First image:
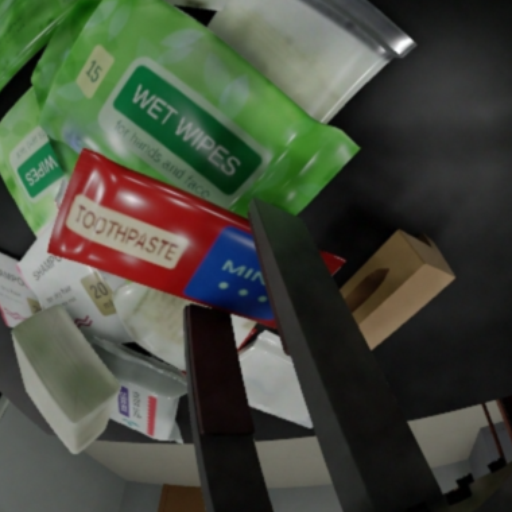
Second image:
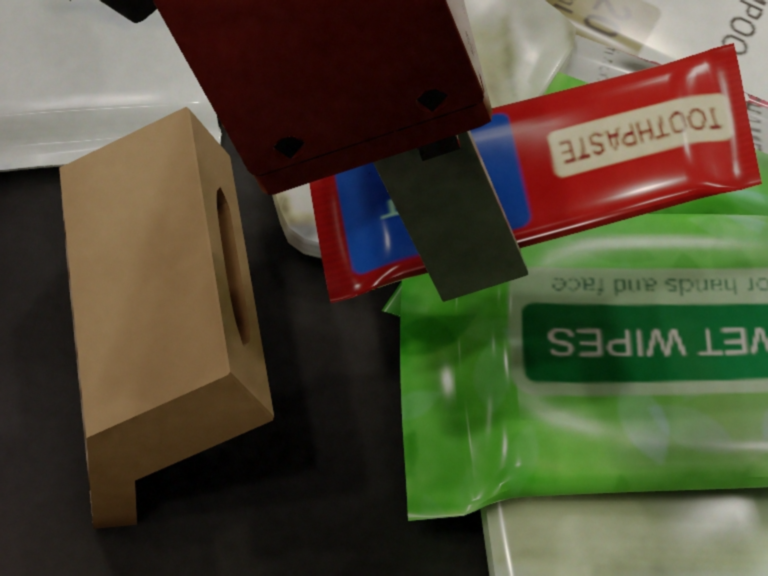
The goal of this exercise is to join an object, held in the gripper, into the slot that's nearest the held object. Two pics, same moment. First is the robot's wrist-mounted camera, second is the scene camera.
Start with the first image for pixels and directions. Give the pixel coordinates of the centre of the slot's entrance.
(350, 304)
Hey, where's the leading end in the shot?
(310, 297)
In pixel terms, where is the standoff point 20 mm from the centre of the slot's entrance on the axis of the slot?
(320, 300)
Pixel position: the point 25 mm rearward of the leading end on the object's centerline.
(259, 280)
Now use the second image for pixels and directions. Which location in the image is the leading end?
(315, 227)
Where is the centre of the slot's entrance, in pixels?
(232, 264)
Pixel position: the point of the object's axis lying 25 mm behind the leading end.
(418, 198)
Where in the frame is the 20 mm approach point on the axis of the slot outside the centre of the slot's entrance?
(307, 230)
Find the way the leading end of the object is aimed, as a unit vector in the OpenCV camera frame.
[-0.96, 0.26, 0.06]
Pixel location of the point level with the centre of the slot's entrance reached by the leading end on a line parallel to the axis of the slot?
(238, 262)
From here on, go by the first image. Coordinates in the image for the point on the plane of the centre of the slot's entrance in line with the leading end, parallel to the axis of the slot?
(341, 302)
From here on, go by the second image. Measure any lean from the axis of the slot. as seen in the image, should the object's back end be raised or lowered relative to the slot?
it should be raised.
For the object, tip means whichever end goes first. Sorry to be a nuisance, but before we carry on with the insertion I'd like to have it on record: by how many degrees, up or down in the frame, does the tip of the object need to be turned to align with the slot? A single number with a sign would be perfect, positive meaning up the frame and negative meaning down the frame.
-9°
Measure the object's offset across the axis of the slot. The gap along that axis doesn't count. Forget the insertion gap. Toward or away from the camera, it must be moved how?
Toward the camera
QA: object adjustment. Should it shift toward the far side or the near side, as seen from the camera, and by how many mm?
Near side, 6 mm
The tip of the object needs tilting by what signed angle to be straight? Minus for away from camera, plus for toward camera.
-10°
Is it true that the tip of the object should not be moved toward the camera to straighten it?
Yes
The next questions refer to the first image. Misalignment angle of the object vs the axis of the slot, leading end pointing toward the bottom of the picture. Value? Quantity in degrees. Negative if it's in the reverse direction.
+10
